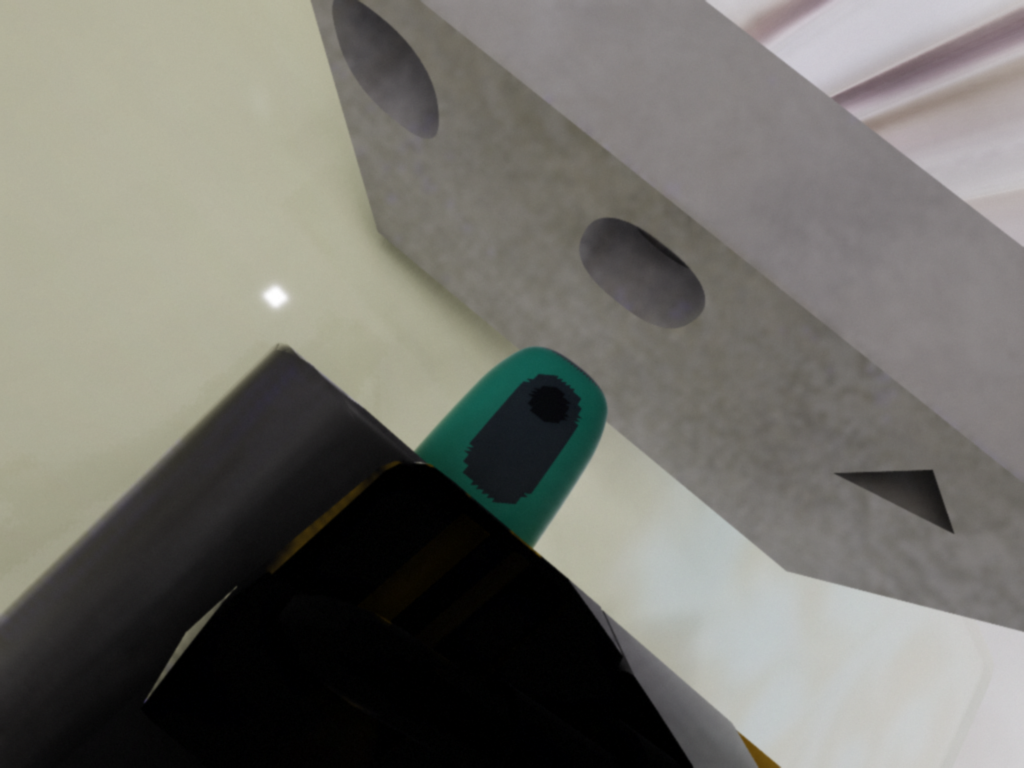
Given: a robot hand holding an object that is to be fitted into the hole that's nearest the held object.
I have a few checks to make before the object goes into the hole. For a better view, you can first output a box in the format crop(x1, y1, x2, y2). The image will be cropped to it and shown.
crop(420, 120, 920, 620)
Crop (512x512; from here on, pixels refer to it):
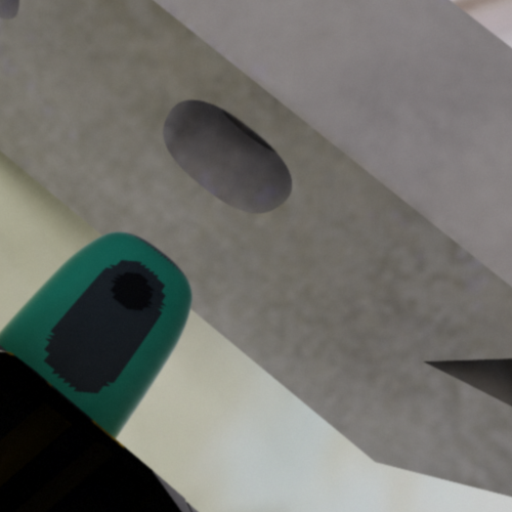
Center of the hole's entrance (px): [222, 160]
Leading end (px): [156, 256]
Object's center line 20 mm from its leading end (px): [98, 330]
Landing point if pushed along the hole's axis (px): [226, 171]
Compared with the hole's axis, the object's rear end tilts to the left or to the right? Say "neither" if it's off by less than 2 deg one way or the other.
neither
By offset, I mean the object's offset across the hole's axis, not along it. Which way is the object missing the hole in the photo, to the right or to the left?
It's missing it to the right.
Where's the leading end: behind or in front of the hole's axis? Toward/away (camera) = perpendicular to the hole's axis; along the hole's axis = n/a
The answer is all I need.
Behind
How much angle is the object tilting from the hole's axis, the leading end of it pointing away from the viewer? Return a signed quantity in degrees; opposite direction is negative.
2
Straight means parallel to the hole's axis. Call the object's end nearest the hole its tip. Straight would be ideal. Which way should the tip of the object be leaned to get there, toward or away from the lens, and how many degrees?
Toward the lens, 2°
